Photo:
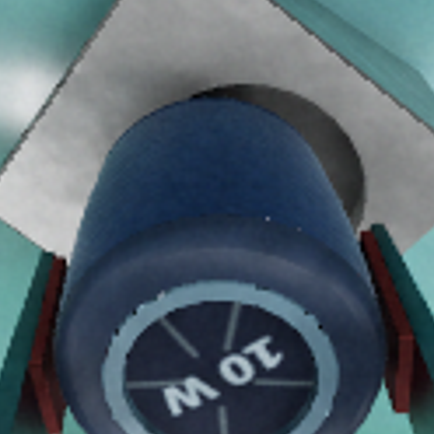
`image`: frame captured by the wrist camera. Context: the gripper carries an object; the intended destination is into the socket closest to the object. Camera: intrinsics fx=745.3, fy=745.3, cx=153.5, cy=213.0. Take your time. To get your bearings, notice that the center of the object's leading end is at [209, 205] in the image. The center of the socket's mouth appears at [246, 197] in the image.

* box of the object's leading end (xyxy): [96, 95, 324, 302]
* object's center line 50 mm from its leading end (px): [214, 287]
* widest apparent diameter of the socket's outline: 234 px
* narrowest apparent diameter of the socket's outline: 209 px
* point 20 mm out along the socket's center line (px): [241, 225]
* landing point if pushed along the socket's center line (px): [212, 196]
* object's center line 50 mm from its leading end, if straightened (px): [187, 289]
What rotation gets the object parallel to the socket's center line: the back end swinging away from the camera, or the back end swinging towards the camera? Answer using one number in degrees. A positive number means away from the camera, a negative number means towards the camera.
2
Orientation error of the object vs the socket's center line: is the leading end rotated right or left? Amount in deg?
left, 8 degrees
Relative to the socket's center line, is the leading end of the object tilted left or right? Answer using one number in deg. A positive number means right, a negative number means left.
-8
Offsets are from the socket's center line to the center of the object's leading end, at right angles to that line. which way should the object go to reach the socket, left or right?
right
